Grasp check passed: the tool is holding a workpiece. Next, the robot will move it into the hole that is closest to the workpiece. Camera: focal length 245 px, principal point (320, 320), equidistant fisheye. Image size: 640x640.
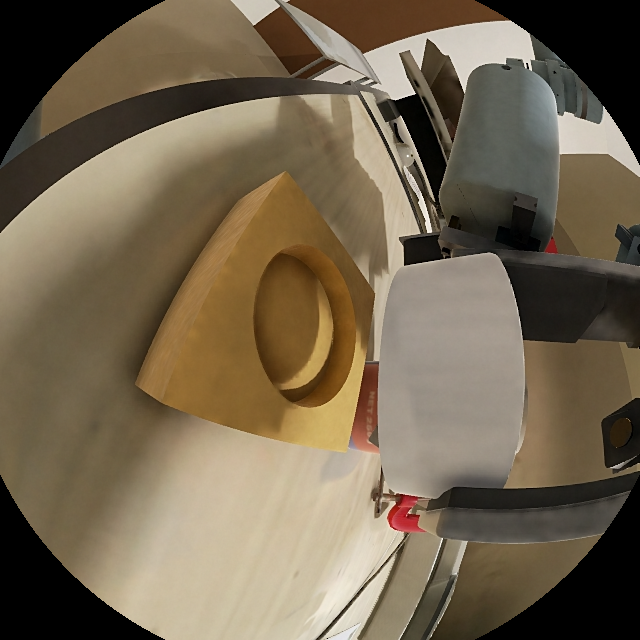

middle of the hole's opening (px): (318, 324)
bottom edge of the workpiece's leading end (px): (414, 478)
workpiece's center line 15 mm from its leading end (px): (483, 377)
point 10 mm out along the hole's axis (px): (343, 322)
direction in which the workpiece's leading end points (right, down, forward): [-0.81, 0.09, 0.58]
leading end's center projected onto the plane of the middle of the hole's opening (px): (303, 376)
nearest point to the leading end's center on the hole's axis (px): (423, 314)

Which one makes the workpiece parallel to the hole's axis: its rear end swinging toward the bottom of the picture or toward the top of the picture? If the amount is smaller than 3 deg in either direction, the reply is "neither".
neither

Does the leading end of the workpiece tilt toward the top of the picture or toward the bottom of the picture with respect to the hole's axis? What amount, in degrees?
0 deg

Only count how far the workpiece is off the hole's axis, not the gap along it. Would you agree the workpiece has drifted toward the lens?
Yes
